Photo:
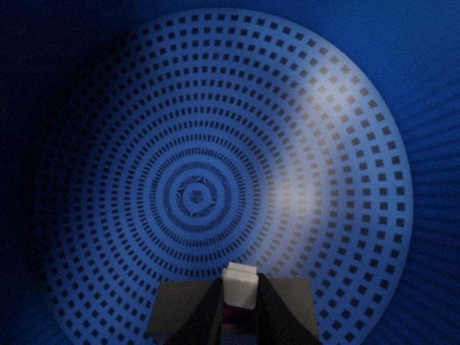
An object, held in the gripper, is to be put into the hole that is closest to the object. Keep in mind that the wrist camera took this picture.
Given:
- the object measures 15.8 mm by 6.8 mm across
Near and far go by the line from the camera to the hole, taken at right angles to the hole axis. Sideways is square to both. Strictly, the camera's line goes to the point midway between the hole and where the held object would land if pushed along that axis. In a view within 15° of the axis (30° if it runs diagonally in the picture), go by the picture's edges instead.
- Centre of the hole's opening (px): x=231, y=314
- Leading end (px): x=240, y=300
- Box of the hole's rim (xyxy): [213, 305, 250, 324]
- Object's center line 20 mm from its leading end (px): x=241, y=276
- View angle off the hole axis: 22.9°
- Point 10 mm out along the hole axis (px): x=226, y=305
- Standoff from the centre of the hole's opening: 8.7 mm
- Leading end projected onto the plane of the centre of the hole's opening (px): x=243, y=308

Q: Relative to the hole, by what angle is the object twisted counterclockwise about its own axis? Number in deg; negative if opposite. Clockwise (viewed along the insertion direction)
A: -7.9

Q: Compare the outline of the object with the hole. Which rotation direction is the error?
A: Clockwise

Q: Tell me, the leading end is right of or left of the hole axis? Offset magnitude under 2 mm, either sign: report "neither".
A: Right

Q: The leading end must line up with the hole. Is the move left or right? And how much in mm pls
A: Left, 6.2 mm

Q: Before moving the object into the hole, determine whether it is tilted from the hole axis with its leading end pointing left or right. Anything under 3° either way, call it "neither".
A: Left

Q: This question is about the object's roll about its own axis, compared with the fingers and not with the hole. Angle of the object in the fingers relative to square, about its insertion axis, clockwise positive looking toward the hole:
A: +9.9°

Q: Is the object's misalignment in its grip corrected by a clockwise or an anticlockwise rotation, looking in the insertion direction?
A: Anticlockwise
